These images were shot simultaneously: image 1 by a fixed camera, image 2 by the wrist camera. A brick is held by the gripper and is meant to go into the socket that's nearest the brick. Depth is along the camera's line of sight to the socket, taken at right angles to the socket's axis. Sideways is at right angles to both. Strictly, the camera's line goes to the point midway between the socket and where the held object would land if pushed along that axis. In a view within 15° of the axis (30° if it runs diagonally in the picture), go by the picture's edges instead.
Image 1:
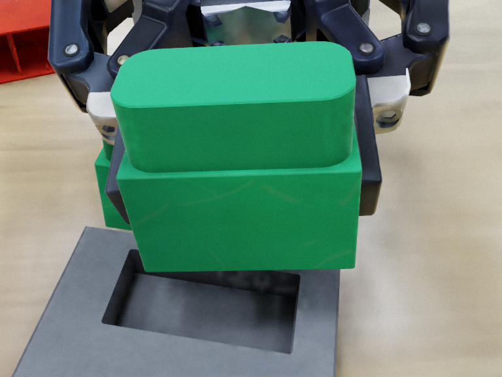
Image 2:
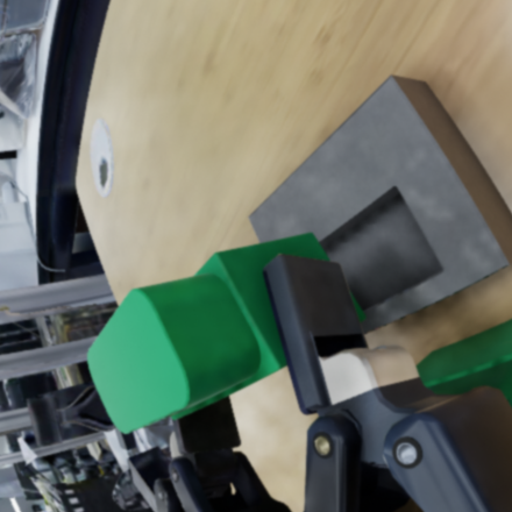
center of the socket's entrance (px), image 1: (205, 297)
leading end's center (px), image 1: (250, 232)
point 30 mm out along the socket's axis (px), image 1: (205, 242)
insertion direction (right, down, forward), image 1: [-0.06, 0.72, 0.69]
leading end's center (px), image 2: (278, 318)
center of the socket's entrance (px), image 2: (356, 267)
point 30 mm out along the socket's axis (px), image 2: (298, 291)
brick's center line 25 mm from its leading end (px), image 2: (222, 340)
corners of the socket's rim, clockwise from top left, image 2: (290, 262), (395, 184), (444, 271), (323, 330)
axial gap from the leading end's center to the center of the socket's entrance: 32.1 mm
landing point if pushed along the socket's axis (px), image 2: (339, 291)
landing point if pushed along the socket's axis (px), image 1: (245, 292)
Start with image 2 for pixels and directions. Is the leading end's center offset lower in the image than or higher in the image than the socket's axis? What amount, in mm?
5.9 mm lower
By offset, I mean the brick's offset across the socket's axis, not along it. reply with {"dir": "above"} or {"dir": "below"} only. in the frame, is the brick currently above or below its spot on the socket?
{"dir": "below"}
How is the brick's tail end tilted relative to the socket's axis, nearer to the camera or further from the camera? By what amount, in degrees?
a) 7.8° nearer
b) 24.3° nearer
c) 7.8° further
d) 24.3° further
a
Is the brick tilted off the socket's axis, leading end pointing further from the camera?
yes
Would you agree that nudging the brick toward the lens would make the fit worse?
No
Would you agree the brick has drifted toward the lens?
No
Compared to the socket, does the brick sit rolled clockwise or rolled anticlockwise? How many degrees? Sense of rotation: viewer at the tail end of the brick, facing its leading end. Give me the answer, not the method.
6.1° anticlockwise
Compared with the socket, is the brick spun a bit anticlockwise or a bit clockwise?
anticlockwise
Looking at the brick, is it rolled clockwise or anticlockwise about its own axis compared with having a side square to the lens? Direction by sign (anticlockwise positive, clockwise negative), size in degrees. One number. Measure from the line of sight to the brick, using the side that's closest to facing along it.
8.6
